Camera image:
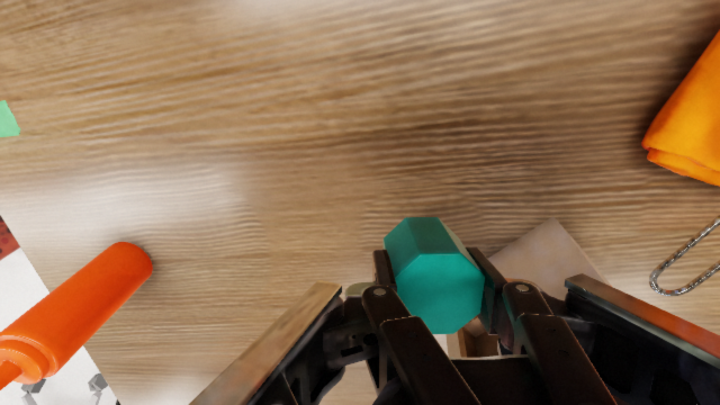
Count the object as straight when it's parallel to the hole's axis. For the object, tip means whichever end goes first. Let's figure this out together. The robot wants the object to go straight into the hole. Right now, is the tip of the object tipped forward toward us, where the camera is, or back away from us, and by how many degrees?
Back away from us, 2 degrees.
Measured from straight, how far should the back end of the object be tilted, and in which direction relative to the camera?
2°, away from the camera
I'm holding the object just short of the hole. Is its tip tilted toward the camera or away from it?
Away from the camera.
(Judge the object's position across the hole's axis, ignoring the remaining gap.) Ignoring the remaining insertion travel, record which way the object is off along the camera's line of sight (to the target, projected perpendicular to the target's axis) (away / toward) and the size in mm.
Away, 2.4 mm
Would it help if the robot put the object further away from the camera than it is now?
No
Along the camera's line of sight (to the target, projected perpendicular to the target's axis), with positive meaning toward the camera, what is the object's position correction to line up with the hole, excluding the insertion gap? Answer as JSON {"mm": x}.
{"mm": 2.4}
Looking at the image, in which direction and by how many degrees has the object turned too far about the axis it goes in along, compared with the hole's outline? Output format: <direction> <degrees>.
counterclockwise 11
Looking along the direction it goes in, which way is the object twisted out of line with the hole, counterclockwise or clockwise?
It's twisted 11° counterclockwise out of line.
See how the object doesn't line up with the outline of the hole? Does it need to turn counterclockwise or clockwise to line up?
clockwise
